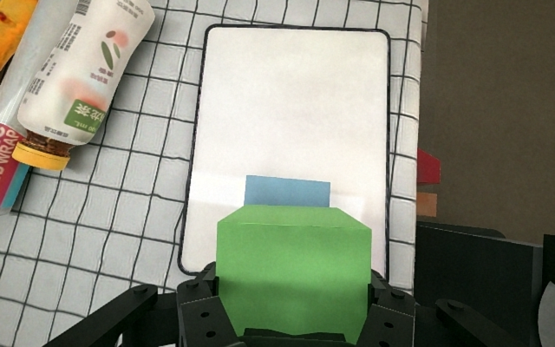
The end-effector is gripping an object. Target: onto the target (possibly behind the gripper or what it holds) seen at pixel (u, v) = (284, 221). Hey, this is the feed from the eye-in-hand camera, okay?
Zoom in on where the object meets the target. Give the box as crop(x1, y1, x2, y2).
crop(190, 27, 510, 347)
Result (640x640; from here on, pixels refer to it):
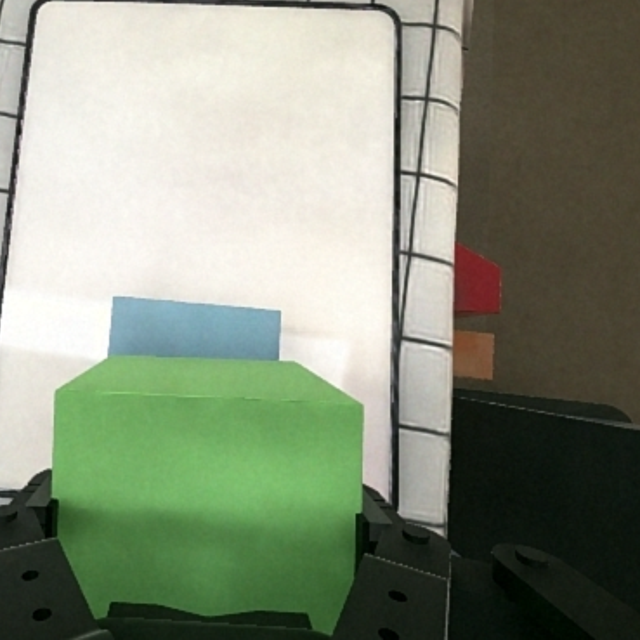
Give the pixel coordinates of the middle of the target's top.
(190, 389)
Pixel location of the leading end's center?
(200, 449)
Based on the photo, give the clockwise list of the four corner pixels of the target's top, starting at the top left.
(111, 294), (284, 308), (273, 491), (93, 472)
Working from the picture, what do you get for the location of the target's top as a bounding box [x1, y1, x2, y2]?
[93, 294, 284, 491]
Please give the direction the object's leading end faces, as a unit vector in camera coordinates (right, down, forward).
[0.05, 0.02, 1.00]
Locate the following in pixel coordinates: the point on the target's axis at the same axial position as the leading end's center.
(189, 390)
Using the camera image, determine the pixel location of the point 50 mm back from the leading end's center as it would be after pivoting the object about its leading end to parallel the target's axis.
(203, 488)
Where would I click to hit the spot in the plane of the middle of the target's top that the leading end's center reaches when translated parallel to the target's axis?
(200, 446)
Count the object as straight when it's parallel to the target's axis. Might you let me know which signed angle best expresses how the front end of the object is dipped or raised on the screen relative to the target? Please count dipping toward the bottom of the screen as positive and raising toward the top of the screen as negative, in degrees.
-6°
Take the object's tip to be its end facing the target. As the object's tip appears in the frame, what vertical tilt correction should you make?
Tip tilted down
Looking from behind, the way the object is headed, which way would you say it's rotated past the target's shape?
Counterclockwise.
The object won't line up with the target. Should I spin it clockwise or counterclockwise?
Spin it 3° clockwise.
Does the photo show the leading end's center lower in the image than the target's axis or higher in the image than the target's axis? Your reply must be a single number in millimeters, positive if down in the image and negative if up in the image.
21.9
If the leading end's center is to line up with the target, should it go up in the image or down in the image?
up
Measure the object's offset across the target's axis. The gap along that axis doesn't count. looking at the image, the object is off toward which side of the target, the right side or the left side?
the right side
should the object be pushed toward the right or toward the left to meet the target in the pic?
toward the left
